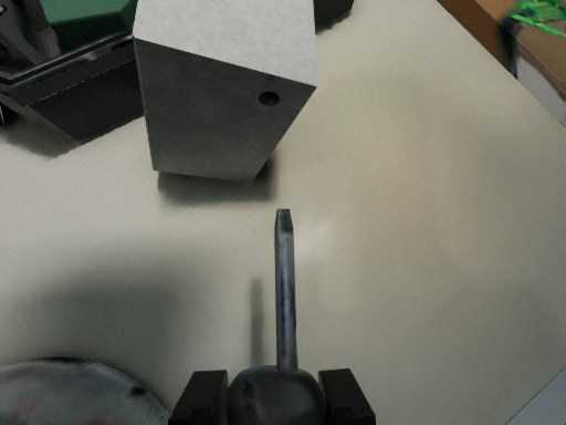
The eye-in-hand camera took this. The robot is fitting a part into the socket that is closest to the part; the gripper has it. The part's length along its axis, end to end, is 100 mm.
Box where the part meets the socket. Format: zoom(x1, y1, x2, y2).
zoom(100, 30, 420, 350)
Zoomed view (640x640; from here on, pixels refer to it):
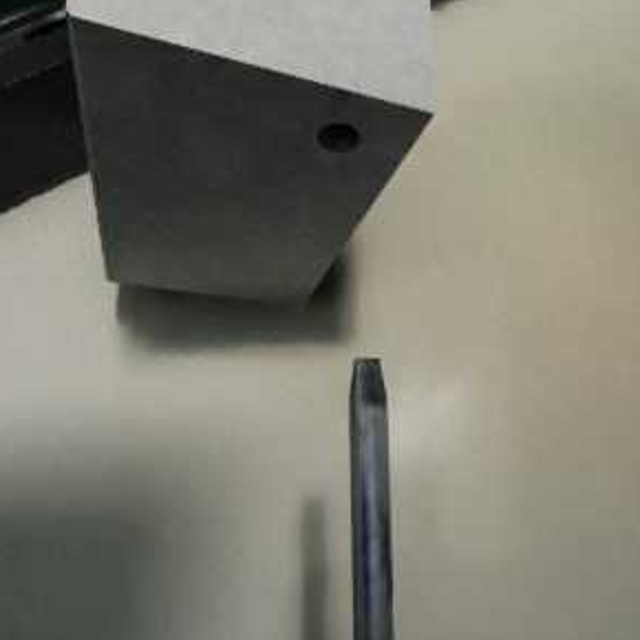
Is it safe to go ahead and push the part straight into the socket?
Not yet. Tilt the part's back end 3 degrees toward the camera, pivoting on its leading end. Move the part 3.7 mm left and 3.0 mm toward the camera. Then slide it straight in.
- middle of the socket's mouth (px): (338, 138)
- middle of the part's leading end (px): (367, 358)
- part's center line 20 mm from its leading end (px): (368, 511)
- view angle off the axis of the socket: 51 degrees
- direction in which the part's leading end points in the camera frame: [-0.01, -0.97, 0.23]
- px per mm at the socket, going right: 6.8
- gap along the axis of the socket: 33.0 mm
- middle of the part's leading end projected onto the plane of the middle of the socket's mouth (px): (363, 151)
